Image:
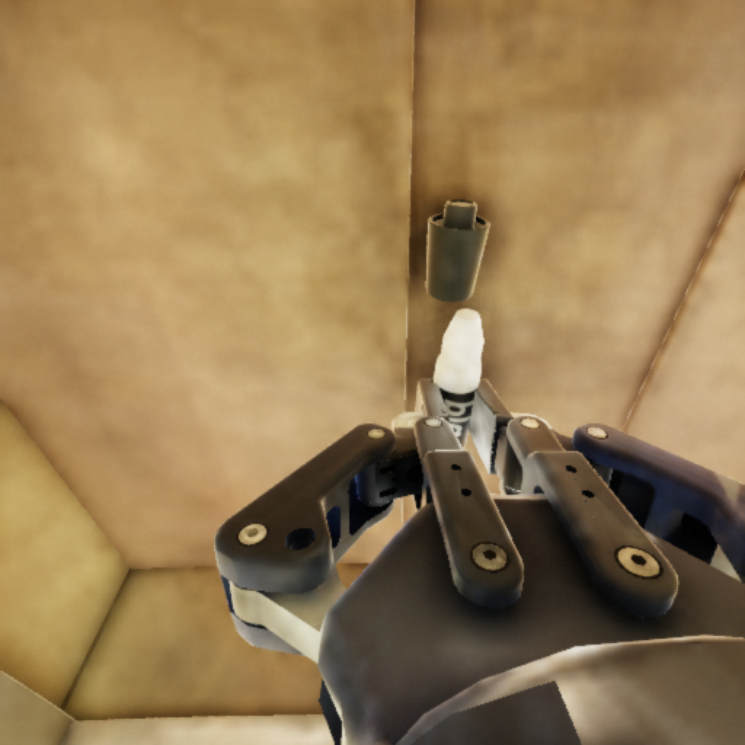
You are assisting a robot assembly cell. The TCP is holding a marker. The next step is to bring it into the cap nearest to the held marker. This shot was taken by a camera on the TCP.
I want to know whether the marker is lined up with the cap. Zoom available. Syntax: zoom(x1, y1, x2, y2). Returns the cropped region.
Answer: zoom(380, 250, 560, 430)
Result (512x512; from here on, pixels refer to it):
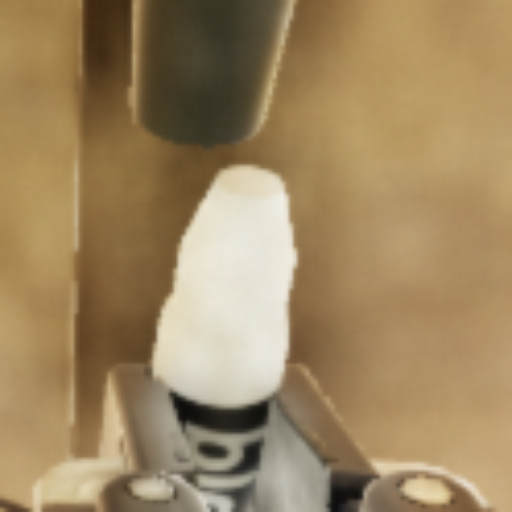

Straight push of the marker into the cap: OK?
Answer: No. Move the marker 7.4 mm left and 2.2 mm towards the camera. Then guide it straight in.
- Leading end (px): (250, 182)
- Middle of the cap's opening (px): (196, 115)
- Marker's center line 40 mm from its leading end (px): (205, 429)
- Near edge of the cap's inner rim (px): (190, 143)
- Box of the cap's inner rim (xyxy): [133, 89, 260, 144]
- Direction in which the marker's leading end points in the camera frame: [0.02, -0.80, -0.61]
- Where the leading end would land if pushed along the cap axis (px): (262, 115)
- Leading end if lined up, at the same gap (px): (187, 182)
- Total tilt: 0 deg
